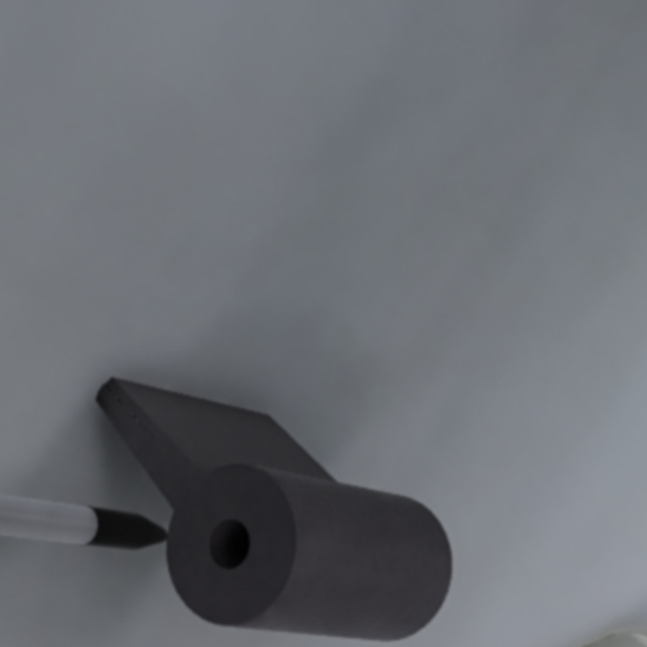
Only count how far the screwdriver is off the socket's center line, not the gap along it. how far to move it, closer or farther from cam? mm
farther, 6.0 mm
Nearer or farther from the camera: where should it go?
farther
